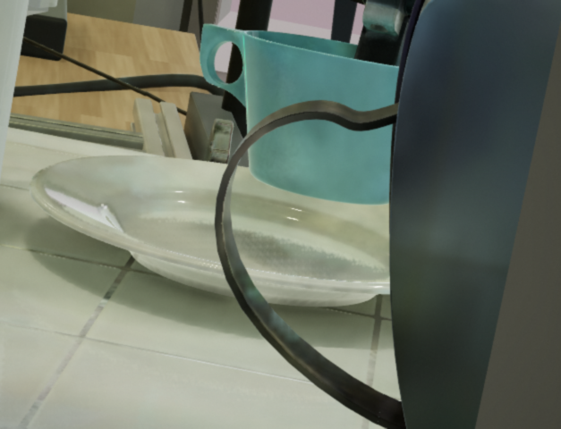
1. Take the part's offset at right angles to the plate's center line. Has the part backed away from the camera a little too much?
Yes
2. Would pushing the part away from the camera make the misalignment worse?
Yes
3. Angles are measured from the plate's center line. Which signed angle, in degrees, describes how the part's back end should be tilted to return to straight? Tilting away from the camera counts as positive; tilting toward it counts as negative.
-3°
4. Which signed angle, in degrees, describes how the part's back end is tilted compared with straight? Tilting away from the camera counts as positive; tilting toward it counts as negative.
+3°
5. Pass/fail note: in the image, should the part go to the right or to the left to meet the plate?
To the left
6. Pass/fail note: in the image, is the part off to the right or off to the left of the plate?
Off to the right
